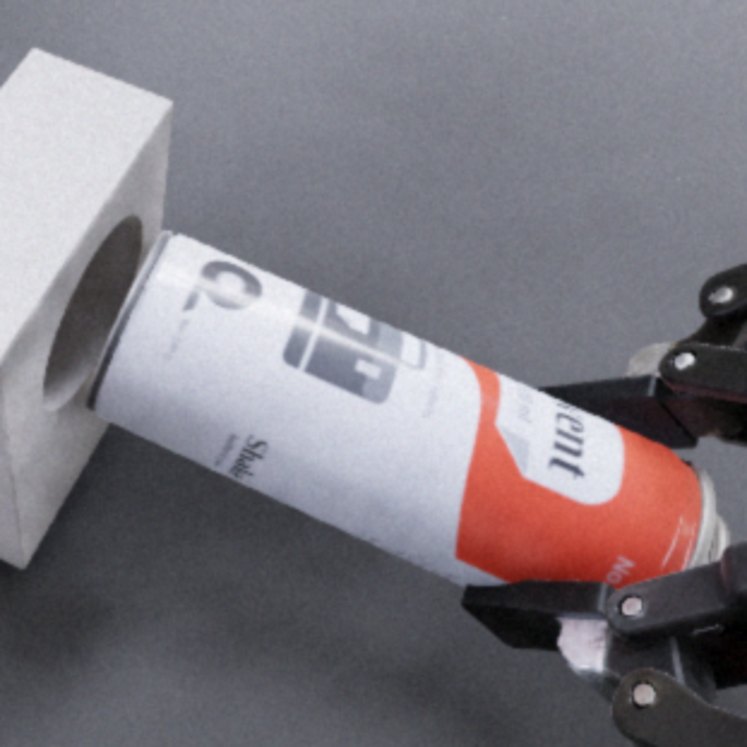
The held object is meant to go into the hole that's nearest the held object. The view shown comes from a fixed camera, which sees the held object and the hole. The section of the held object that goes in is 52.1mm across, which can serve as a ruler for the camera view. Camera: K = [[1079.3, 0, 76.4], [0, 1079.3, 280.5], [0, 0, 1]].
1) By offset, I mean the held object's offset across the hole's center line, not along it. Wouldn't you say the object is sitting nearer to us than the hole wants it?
No
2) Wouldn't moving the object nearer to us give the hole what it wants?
Yes
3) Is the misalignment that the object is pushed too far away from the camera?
Yes
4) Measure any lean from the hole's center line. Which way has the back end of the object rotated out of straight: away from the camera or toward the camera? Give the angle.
Away from the camera, 8°
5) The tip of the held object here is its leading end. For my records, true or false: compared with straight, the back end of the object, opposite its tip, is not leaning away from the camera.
False
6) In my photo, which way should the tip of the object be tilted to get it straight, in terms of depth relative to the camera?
Away from the camera
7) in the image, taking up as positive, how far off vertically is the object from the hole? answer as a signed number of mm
+2.0 mm
